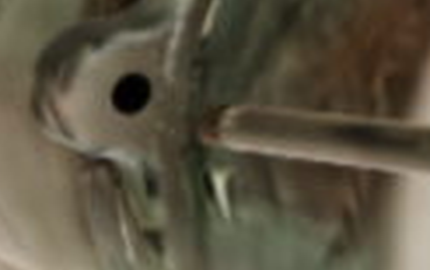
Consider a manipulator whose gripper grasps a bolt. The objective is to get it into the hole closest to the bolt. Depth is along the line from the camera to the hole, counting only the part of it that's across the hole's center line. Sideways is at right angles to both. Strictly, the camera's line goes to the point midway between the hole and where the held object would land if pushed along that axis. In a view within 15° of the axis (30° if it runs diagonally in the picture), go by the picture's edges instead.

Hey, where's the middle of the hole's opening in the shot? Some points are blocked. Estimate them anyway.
x=131, y=93
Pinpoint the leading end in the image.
x=211, y=123
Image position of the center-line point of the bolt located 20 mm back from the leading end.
x=287, y=132
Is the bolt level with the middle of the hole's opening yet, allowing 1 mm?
No
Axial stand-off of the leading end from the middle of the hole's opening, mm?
21.9 mm
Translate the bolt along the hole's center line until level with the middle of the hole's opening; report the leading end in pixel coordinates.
x=120, y=90
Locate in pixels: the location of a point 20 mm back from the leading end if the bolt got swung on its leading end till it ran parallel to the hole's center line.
x=305, y=157
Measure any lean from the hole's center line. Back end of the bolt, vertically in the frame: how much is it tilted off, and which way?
5.6°, up
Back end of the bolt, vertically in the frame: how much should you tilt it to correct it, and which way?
5.6°, down
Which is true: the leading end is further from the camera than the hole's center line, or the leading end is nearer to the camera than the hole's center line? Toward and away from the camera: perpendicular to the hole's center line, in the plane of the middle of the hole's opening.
Nearer
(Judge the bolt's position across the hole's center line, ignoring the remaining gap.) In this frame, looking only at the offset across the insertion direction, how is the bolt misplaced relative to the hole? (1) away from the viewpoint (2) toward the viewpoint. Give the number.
2
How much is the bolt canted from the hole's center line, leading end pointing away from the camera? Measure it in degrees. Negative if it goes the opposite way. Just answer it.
10.7
